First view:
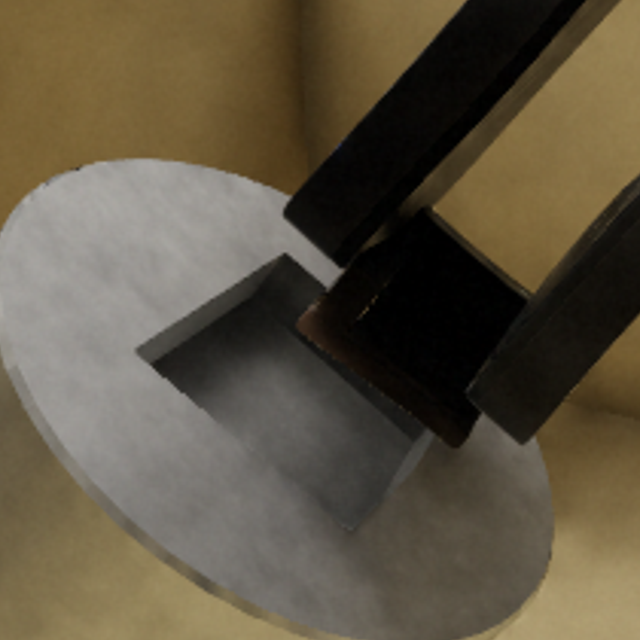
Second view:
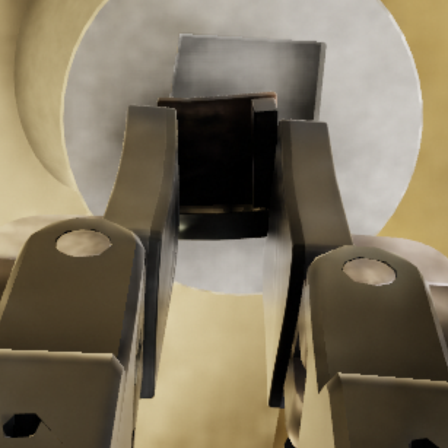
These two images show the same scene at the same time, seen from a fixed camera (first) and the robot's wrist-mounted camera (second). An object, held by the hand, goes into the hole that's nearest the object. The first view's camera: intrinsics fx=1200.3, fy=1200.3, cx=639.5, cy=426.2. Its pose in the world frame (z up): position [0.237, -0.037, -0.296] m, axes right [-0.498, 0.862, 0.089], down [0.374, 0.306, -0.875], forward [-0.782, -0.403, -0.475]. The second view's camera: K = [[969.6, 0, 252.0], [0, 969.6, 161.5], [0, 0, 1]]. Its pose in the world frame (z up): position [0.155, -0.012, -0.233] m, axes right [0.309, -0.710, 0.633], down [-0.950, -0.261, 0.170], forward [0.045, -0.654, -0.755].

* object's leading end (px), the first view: [399, 357]
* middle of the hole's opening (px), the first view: [317, 383]
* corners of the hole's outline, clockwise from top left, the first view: [132, 350], [286, 250], [461, 408], [355, 541]
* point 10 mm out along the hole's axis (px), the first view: [381, 309]
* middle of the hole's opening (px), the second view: [243, 123]
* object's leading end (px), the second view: [216, 160]
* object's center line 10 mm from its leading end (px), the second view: [217, 189]
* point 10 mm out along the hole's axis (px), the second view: [245, 134]
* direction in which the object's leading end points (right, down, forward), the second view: [-0.05, -0.40, 0.92]
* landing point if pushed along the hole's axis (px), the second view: [216, 154]
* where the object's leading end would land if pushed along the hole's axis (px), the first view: [371, 388]

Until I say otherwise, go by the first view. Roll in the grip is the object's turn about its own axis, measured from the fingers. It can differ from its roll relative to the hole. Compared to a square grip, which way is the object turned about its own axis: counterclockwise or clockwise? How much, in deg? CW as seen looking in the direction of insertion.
counterclockwise, 5°

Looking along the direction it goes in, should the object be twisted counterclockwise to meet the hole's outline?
No.

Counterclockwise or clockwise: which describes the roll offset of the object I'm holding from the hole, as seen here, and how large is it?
Counterclockwise, 6°.

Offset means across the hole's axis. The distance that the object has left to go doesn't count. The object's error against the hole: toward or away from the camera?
Away

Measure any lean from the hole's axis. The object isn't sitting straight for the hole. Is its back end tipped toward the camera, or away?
Away

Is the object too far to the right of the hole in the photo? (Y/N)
Y
